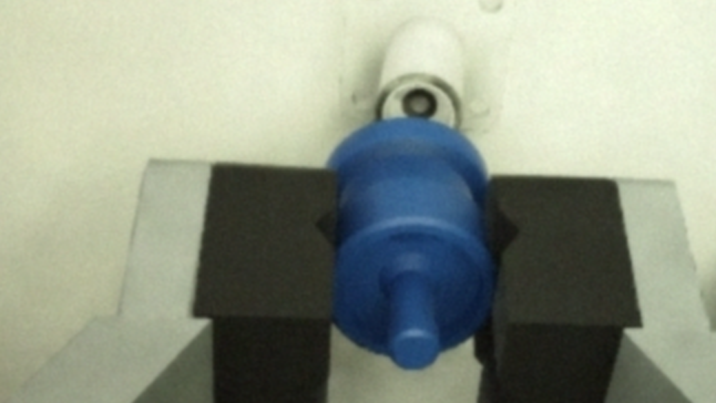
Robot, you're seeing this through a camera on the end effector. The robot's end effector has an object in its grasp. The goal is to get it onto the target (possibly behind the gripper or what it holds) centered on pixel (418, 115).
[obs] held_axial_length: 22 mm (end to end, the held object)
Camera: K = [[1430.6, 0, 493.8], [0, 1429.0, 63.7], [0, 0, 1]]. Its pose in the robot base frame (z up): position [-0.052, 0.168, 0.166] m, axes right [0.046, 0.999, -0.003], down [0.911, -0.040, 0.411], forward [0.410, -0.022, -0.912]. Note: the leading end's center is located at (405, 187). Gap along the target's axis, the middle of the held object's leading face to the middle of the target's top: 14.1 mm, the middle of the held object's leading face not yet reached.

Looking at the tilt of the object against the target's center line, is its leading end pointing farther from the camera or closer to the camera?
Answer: Closer
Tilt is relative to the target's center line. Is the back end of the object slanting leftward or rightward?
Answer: It slants rightward.
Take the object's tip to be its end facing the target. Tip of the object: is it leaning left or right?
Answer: Left.
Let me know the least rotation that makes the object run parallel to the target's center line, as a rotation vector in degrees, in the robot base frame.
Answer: [5, -4, 0]
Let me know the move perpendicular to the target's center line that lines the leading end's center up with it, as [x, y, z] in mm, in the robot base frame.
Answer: [0.0, 0.4, 0.0]
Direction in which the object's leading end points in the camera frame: [-0.08, -0.46, 0.88]
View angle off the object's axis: 33 degrees
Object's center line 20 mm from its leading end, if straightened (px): (388, 319)
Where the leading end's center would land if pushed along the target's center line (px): (413, 114)
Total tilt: 6 degrees
